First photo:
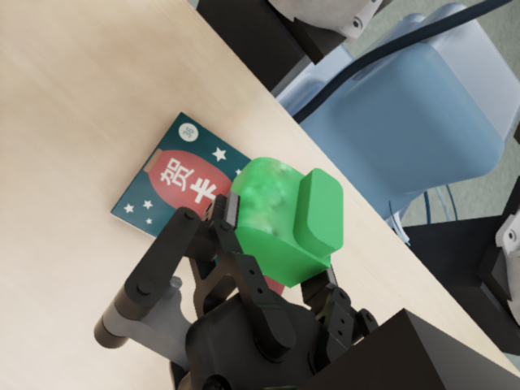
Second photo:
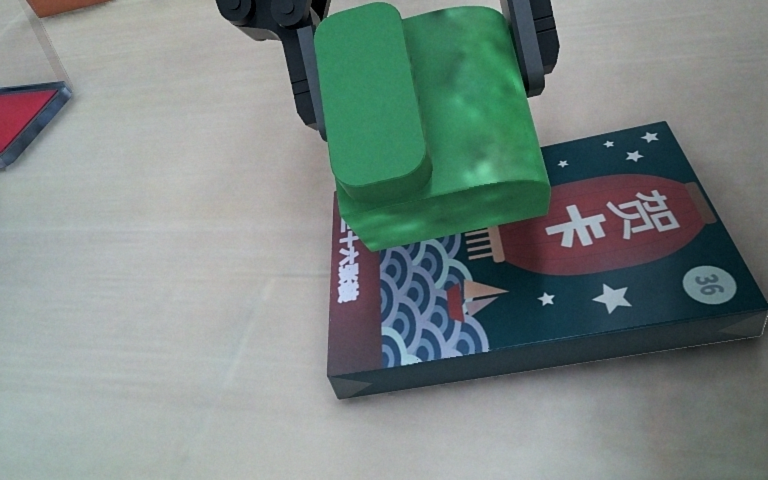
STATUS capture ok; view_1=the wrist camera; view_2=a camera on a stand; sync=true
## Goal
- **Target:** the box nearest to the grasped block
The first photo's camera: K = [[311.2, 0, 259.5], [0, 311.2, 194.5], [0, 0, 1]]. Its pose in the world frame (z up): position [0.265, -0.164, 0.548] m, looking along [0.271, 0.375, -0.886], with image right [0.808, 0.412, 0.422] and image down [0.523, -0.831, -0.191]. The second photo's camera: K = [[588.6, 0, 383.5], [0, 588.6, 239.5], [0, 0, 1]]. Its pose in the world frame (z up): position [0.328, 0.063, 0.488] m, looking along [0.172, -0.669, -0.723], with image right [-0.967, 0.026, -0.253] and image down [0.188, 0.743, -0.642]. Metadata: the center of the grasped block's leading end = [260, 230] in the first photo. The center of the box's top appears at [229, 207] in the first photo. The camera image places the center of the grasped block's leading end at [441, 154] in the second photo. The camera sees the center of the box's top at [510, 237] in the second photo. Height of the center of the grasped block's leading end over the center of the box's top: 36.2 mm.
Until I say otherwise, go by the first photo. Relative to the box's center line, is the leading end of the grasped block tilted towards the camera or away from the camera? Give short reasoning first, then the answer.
If it were straight, the grasped block would be seen about 26° from end-on
It's seen about 44° from end-on
Its back end leans 44 - 26 = 18° away from the camera, so its leading end points towards the camera
Final answer: Towards
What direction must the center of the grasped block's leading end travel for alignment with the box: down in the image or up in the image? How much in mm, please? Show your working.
Leading end at [260, 230], box at [229, 207]
Gap along the axis ≈ 36.2 mm
Pushed straight on, it lands at [241, 234]
Its miss has a component of 29.1 px down in the image
Scale that way ≈ 1.24 px/mm
Offset = 29.1 / 1.24 = 23.5 mm
Final answer: Up, 23.5 mm
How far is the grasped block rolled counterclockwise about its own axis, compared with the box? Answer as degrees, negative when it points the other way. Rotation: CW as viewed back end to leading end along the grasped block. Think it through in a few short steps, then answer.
Across its leading end, its midline runs from [222, 208] to [295, 250]
Matched to the box, that would run from [223, 208] to [295, 251]
So it's rolled about 1° counterclockwise
Final answer: +1
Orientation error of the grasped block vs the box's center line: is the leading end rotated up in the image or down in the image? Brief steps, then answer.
Leading end at [260, 230]
50 mm back along its center line: [306, 193]
If it were straight, that would be at [298, 222]
The difference has a component of 24.5 px up in the image
At about 1.73 px/mm, that's 24.5 / 1.73 = 14.2 mm
Its back end leans asin(14.2 / 50) = 16° that way, so its leading end points down in the image
Final answer: Down
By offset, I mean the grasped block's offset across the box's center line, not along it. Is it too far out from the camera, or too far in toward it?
Too far out from the camera, 2.6 mm.
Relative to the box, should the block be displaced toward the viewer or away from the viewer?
Toward the viewer
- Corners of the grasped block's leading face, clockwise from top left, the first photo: [234, 178], [299, 218], [290, 289], [209, 246]
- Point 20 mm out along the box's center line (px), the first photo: [238, 203]
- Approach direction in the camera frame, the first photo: [-0.42, 0.19, 0.89]
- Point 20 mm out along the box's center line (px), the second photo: [504, 201]
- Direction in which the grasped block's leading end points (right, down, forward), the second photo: [0.21, 0.29, 0.93]
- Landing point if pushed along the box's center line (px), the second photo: [457, 220]
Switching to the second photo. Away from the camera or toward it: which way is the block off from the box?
away
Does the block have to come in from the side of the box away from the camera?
Yes
